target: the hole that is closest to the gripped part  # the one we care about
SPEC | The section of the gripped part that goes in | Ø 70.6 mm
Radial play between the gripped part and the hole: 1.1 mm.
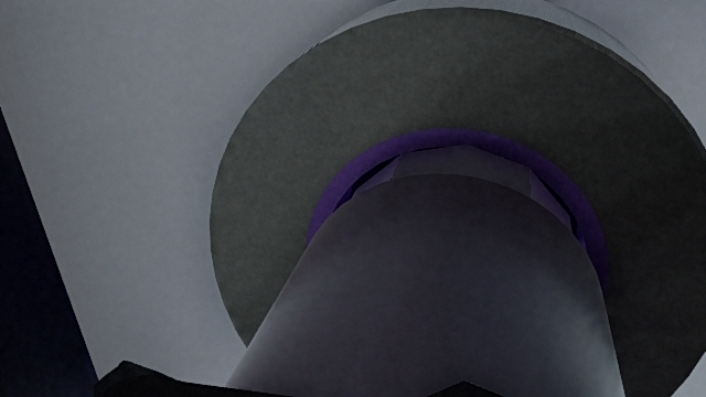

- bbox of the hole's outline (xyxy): [322, 147, 587, 378]
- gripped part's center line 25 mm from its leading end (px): (445, 304)
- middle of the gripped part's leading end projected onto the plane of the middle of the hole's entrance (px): (454, 251)

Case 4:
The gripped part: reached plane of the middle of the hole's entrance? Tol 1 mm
no
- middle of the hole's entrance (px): (450, 270)
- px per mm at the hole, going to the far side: 3.2

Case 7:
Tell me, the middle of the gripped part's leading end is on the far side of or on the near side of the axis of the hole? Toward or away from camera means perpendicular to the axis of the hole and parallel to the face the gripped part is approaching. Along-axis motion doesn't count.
near side

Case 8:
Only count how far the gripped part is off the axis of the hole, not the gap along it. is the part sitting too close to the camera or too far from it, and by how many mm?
too close to the camera, 6 mm
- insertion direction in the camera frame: [0.21, -0.38, 0.90]
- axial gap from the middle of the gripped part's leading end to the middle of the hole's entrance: 3 mm
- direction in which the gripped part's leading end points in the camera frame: [0.21, -0.38, 0.90]
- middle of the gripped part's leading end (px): (453, 256)

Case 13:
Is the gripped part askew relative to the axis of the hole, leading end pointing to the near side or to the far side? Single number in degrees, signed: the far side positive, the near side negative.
0
